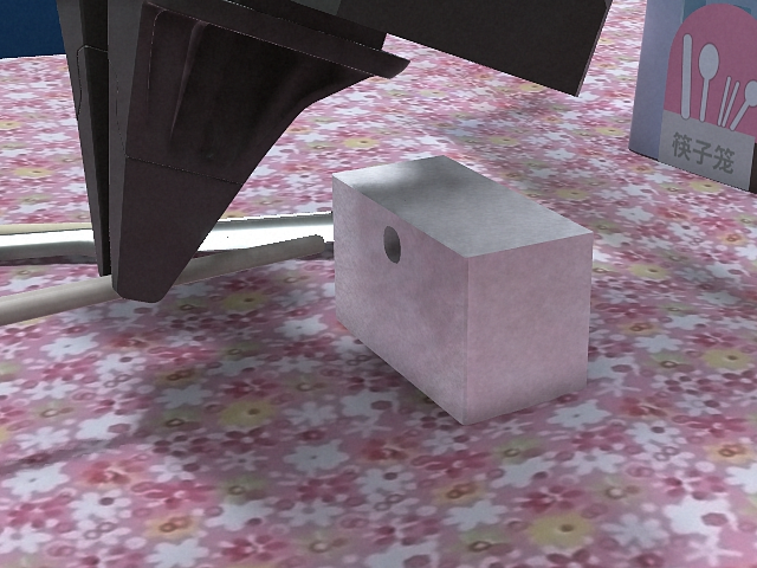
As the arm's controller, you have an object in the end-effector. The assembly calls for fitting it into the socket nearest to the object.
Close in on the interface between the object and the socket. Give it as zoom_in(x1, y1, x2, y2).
zoom_in(210, 70, 460, 320)
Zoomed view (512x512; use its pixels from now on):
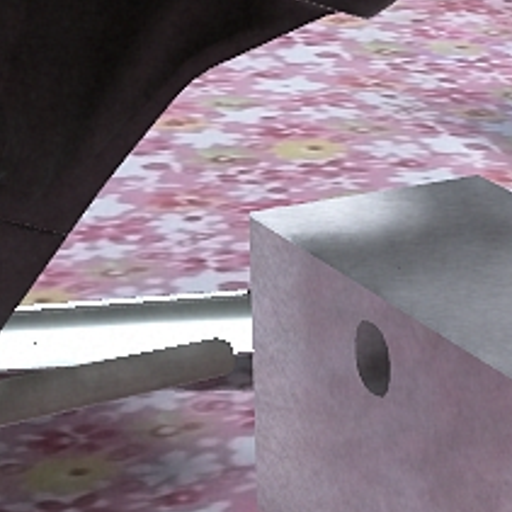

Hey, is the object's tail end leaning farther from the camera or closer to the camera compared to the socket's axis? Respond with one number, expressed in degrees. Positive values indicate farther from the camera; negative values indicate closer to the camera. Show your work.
If it were straight, the object would be seen about 67° from end-on
It's seen about 65° from end-on
Its tail end leans 67 - 65 = 2° closer to the camera, so its leading end points farther from the camera
So: -2

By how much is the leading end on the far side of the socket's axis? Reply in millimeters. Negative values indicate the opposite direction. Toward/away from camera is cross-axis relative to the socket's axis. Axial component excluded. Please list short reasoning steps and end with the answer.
Leading end at (227, 354), socket at (372, 358)
Gap along the axis ≈ 18.3 mm
Pushed straight in, it lands at (365, 328)
Its miss has a component of 1.6 px farther from the camera
Scale that way ≈ 3.56 px/mm
Offset = 1.6 / 3.56 = 0.4 mm
So: 0.4

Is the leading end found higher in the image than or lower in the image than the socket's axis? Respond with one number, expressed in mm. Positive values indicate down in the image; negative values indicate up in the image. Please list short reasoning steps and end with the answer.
Leading end at (227, 354), socket at (372, 358)
Gap along the axis ≈ 18.3 mm
Pushed straight in, it lands at (365, 328)
Its miss has a component of 30.7 px up in the image
Scale that way ≈ 8.29 px/mm
Offset = 30.7 / 8.29 = 3.7 mm
So: -3.7

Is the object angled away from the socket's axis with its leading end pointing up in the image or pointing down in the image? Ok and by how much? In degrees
1° up

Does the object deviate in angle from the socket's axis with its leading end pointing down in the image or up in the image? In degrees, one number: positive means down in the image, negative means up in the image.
-1

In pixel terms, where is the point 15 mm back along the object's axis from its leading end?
(112, 379)

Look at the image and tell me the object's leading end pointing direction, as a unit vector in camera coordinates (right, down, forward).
[0.87, -0.20, 0.46]

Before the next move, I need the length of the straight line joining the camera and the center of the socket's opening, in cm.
33.8 cm
